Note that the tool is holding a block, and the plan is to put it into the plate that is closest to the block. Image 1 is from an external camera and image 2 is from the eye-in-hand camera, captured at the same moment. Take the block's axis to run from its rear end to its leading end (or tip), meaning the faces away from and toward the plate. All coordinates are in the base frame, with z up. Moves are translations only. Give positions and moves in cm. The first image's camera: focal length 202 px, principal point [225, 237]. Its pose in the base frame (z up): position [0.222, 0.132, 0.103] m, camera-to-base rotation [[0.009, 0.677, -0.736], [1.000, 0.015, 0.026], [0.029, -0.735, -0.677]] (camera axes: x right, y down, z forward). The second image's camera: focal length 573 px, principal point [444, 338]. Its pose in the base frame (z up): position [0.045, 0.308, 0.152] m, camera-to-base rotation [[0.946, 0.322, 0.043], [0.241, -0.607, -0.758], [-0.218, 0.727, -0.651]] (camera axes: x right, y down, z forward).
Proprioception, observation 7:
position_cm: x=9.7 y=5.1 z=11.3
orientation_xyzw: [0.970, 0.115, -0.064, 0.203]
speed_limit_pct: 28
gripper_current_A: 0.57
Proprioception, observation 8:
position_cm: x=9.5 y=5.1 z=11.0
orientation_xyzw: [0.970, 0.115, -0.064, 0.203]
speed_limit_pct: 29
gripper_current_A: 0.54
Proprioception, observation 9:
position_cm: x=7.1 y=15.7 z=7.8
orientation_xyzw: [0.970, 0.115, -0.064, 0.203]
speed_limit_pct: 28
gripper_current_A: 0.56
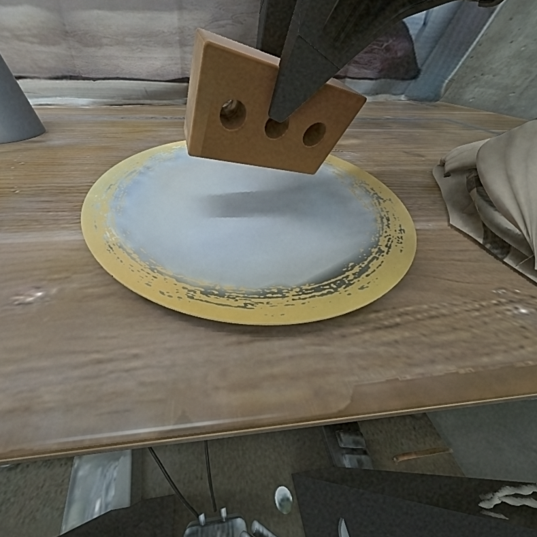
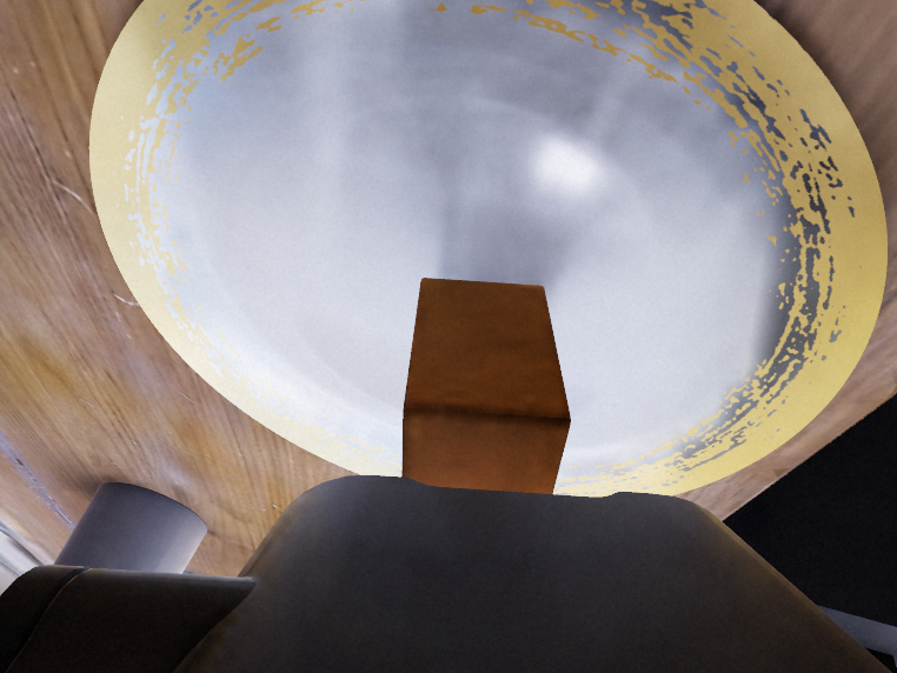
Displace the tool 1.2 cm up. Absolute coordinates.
x=7.1 y=15.7 z=9.0
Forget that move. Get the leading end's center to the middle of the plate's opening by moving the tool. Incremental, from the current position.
x=-1.4 y=-0.2 z=-3.0
